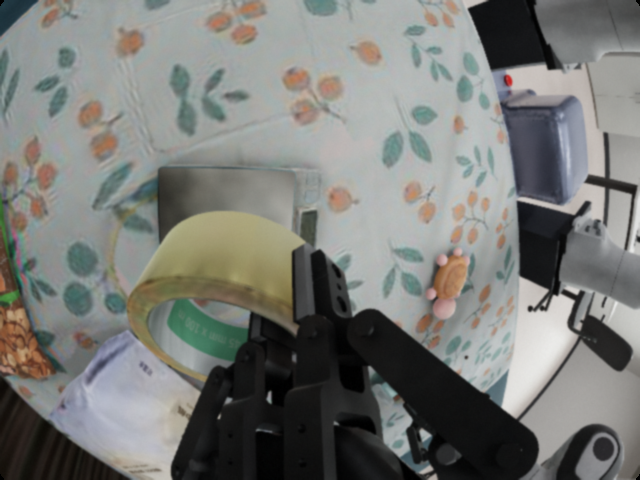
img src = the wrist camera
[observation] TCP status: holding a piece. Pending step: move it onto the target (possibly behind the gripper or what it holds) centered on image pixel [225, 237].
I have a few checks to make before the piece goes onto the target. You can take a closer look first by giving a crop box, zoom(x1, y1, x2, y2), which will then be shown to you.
zoom(120, 100, 420, 400)
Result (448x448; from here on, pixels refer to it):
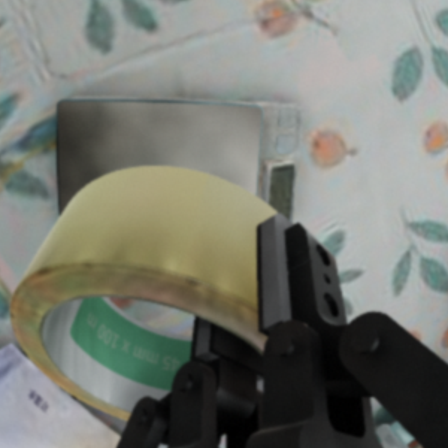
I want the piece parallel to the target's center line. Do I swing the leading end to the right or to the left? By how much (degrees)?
19° left
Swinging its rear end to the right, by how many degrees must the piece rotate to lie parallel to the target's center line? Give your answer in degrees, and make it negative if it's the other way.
+19
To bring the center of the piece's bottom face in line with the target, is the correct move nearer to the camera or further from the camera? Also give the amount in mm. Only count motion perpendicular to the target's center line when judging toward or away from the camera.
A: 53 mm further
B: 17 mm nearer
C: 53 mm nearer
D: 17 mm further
B
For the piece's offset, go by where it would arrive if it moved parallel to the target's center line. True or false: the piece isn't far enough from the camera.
False
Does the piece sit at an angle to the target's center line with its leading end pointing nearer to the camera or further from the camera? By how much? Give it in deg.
21° nearer
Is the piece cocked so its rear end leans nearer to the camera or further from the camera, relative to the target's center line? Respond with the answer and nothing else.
further
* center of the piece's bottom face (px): [179, 278]
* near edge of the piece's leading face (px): [149, 164]
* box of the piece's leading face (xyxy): [59, 164, 312, 351]
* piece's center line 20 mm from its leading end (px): [168, 320]
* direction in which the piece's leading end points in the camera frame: [-0.01, -0.60, 0.80]
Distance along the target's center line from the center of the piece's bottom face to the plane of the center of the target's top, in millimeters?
Can't tell exactly from this far: about 37 to 57 mm. A closer look would help.
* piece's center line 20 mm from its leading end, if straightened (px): [184, 304]
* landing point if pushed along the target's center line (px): [172, 236]
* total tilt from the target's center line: 28°
